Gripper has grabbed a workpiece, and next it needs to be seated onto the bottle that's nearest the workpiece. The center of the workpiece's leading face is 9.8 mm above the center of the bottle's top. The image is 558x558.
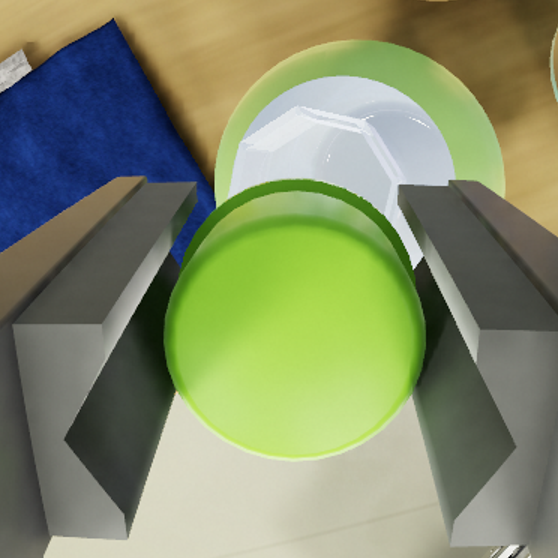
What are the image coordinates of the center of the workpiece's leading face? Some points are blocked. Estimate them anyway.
(296, 295)
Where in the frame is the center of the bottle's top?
(311, 194)
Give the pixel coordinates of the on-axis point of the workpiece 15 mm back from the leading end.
(295, 327)
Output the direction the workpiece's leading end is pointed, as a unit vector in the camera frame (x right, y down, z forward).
[0.04, -0.37, 0.93]
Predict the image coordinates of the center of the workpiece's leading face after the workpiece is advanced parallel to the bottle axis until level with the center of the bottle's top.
(308, 284)
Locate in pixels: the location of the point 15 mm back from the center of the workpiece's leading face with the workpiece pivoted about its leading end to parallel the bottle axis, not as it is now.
(274, 315)
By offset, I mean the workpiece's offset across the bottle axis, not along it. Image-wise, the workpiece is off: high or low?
Low
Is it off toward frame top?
No
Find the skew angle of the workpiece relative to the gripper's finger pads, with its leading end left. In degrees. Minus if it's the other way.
-0.1
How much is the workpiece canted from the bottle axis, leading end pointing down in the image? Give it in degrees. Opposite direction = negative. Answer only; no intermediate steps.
-5.4
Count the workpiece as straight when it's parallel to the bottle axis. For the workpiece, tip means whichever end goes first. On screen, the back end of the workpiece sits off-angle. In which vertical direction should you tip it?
Up
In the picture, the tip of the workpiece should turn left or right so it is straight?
right
